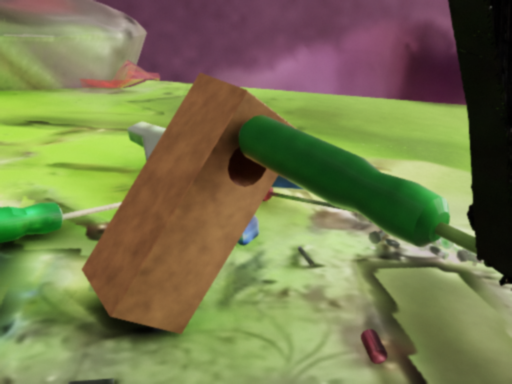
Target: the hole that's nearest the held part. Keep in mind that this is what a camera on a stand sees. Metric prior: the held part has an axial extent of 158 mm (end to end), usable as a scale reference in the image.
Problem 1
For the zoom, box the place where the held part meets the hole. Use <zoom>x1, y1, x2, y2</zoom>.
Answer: <zoom>190, 40, 380, 230</zoom>
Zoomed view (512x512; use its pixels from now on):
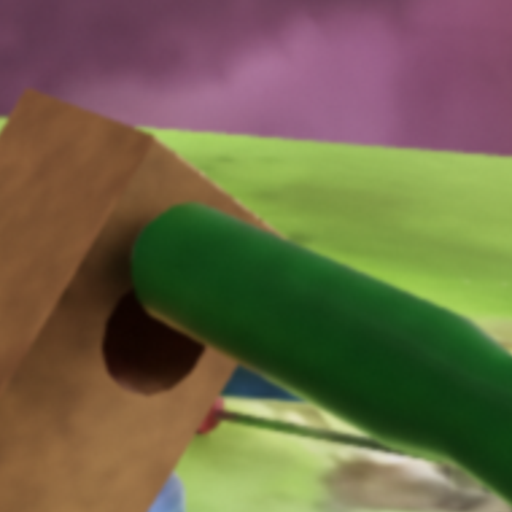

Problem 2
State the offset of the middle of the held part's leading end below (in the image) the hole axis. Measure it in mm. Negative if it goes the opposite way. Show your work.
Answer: Leading end at (161, 251), hole at (157, 336)
Gap along the axis ≈ 0.5 mm
Pushed straight in, it lands at (159, 250)
Its miss has a component of 76.5 px toward the top of the picture
Scale that way ≈ 7.03 px/mm
Offset = 76.5 / 7.03 = 10.9 mm
Answer: -10.9

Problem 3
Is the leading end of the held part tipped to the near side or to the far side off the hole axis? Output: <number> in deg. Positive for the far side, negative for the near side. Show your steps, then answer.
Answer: Leading end at (161, 251)
50 mm back along its center line: (412, 372)
If it were straight, that would be at (405, 371)
The difference has a component of 6.9 px to the far side
At about 5.89 px/mm, that's 6.9 / 5.89 = 1.2 mm
Its back end leans asin(1.2 / 50) = 1° that way, so its leading end points to the near side
Answer: -1

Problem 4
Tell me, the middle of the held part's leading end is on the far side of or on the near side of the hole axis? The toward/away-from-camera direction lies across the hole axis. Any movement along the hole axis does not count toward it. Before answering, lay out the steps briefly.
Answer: Leading end at (161, 251), hole at (157, 336)
Gap along the axis ≈ 0.5 mm
Pushed straight in, it lands at (159, 250)
Its miss has a component of 38.5 px to the near side
Scale that way ≈ 5.53 px/mm
Offset = 38.5 / 5.53 = 7.0 mm
Answer: Near side
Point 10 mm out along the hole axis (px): (196, 359)
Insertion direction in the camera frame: [-0.56, -0.36, 0.75]
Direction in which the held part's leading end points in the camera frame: [-0.57, -0.36, 0.74]
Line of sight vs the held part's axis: 39°
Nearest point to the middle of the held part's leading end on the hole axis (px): (159, 337)
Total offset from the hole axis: 12.9 mm
